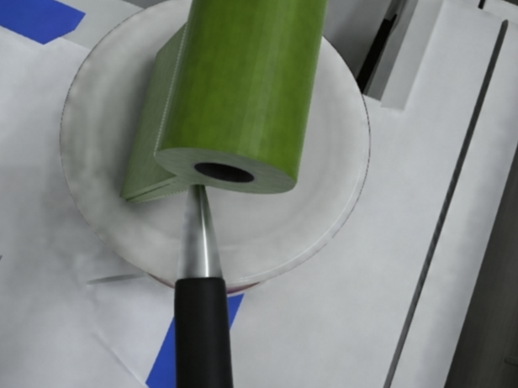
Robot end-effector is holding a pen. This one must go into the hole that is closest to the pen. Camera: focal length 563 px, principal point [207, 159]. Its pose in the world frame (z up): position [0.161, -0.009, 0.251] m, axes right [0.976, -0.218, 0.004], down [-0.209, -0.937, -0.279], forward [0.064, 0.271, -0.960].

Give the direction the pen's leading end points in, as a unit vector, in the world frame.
[0.18, 0.98, 0.01]
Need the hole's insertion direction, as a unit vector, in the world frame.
[0.42, 0.91, 0.00]
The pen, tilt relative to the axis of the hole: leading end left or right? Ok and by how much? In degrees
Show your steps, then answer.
Leading end at [196, 186]
30 mm back along its center line: [202, 337]
If it were straight, that would be at [163, 334]
The difference has a component of 38.7 px right
At about 5.19 px/mm, that's 38.7 / 5.19 = 7.5 mm
Its back end leans asin(7.5 / 30) = 14° that way, so its leading end points left
Answer: Left, 14°
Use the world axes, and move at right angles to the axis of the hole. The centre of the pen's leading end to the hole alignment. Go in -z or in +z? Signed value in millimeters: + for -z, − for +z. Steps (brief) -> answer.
Move right ≈ 4.8 mm, along [0.91, -0.41, -0.04]
Move away from the camera ≈ -9.3 mm, along [-0.04, 0.02, -1.00]
z: 4.8 × -0.04 + -9.3 × -1.0 = 9.1 mm
Answer: -9.1
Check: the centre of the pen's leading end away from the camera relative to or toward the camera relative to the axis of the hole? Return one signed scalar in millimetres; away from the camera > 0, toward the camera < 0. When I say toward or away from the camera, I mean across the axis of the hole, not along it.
9.3
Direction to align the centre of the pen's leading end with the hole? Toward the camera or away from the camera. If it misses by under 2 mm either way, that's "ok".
Toward
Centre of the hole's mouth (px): [224, 172]
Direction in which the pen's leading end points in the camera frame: [-0.04, -0.96, 0.27]
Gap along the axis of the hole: 1.5 mm
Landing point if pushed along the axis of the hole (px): [198, 179]
